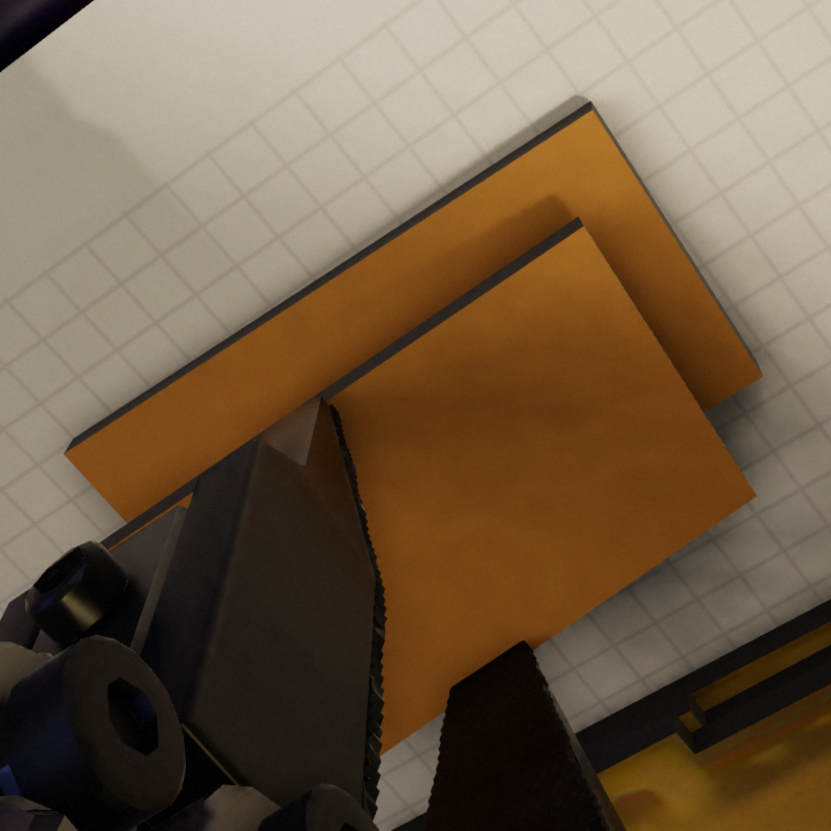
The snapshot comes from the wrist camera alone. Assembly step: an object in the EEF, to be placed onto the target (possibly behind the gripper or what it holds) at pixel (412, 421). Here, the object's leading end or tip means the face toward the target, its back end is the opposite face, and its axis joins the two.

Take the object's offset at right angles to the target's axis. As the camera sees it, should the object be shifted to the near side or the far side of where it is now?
the near side
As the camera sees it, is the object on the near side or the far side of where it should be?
the far side
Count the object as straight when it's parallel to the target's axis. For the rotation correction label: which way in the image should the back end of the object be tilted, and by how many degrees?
Left, 6°
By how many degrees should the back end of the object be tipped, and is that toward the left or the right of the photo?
6°, toward the left.
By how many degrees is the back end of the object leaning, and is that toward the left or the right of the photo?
6°, toward the right.
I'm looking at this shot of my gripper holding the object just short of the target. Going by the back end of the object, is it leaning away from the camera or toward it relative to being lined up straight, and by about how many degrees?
Toward the camera, 6°
